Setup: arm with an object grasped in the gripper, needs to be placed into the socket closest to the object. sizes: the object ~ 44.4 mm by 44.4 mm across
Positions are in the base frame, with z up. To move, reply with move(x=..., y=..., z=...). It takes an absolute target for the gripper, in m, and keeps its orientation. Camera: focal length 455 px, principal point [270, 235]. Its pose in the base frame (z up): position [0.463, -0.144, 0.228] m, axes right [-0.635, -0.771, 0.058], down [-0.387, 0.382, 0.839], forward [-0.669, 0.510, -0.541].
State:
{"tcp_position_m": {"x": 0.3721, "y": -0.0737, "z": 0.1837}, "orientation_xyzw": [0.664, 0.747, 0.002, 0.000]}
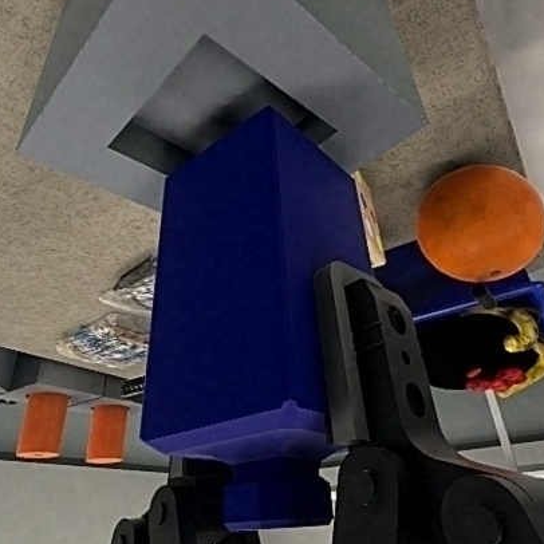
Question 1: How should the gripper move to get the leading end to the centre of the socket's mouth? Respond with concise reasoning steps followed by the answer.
Now at {"x": 0.3721, "y": -0.0737, "z": 0.1837}
Move by {"x": 0.0186, "y": -0.0005, "z": -0.0037}
x: 0.3721 + 0.0186 = 0.3907
y: -0.0737 - 0.0005 = -0.0742
z: 0.1837 - 0.0037 = 0.1800
Answer: move(x=0.3907, y=-0.0742, z=0.1800)
